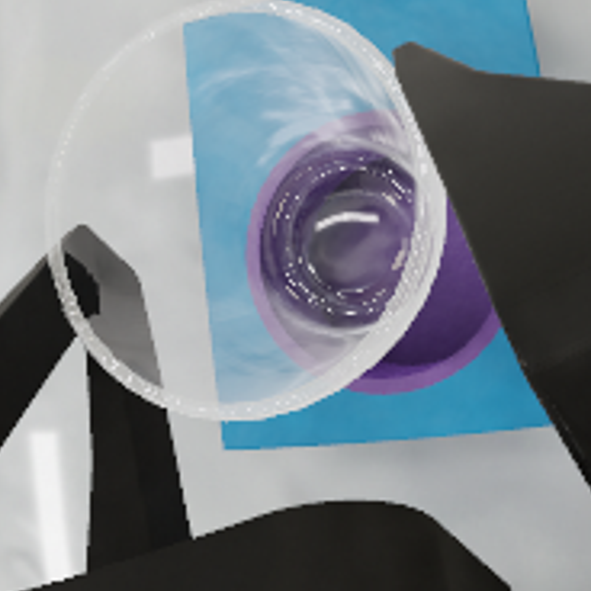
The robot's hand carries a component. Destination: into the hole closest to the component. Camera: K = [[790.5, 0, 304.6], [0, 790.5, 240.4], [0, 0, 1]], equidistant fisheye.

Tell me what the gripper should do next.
Move the component 4.8 mm right and 2.0 mm down in the image. Then push it straight in.
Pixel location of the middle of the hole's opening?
[378, 250]
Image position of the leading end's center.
[350, 239]
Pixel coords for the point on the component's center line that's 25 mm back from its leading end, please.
[307, 226]
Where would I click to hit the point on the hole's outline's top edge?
[377, 124]
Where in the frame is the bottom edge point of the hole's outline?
[378, 379]
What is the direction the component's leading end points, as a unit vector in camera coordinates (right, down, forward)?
[0.33, 0.08, 0.94]
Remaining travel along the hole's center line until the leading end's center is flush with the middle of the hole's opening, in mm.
Can't tell exactly when looking along the axis: roughly 0 to 7 mm. A look from the side would help.
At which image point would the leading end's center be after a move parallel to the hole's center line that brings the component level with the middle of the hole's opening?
[354, 240]
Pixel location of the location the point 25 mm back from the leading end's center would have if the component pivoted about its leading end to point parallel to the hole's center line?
[307, 228]
